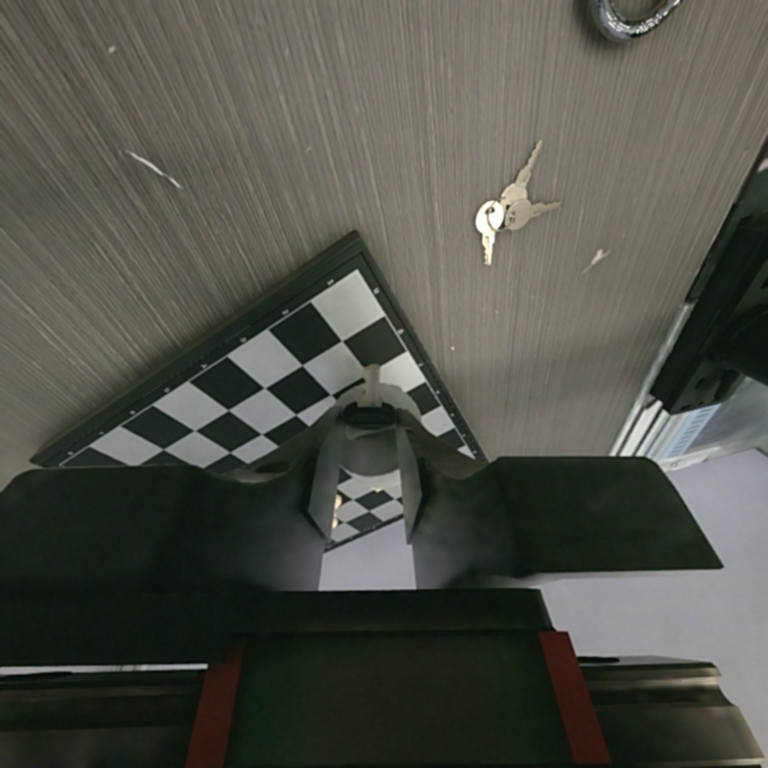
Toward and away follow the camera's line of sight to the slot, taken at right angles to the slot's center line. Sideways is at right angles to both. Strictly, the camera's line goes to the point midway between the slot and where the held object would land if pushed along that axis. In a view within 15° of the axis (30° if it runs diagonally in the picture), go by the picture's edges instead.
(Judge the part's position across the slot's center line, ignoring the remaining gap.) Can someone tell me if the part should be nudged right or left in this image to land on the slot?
It should be nudged right.

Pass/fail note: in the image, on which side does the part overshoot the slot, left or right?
Left

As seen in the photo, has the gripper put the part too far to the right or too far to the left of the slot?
It has put it too far to the left.

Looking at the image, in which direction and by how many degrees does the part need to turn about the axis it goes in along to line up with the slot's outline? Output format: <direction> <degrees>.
counterclockwise 11

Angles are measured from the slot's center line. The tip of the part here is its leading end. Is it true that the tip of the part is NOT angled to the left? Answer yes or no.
no

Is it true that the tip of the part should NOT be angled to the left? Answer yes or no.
yes

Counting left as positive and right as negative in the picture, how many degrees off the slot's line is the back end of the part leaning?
-7°
